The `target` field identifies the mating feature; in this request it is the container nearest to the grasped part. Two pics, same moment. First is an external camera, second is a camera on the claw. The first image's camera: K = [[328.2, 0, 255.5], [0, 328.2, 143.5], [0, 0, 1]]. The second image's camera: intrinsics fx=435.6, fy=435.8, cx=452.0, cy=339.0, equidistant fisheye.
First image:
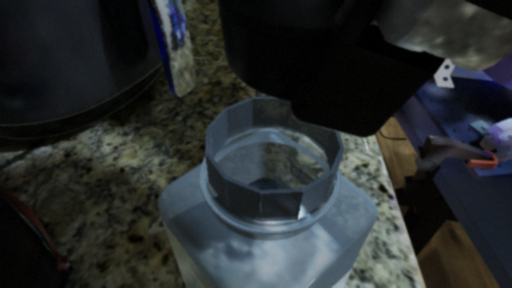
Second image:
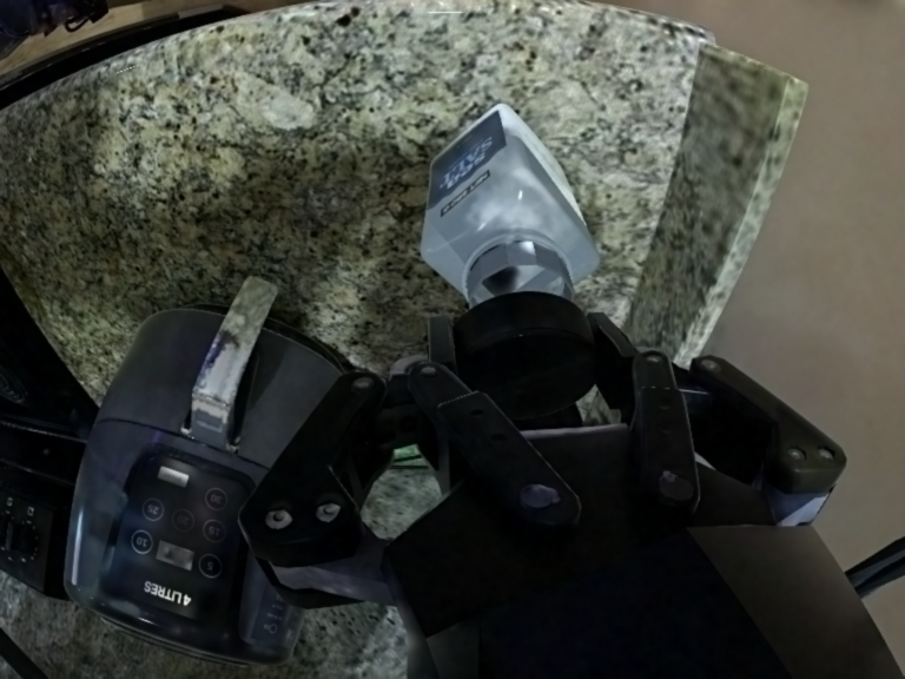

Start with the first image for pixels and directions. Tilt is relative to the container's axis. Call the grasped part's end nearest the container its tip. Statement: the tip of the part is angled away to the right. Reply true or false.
true

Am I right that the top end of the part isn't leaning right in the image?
Yes

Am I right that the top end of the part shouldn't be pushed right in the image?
No

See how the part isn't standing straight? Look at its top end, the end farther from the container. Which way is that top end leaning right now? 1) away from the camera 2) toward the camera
2

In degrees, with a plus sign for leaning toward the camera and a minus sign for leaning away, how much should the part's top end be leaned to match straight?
-4°

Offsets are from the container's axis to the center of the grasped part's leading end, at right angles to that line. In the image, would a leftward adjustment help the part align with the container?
Yes

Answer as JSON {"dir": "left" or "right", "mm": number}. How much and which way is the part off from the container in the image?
{"dir": "right", "mm": 11}

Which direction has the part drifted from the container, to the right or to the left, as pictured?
It has drifted to the right.

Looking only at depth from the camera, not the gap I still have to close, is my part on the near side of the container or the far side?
It's on the far side.

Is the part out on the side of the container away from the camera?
Yes
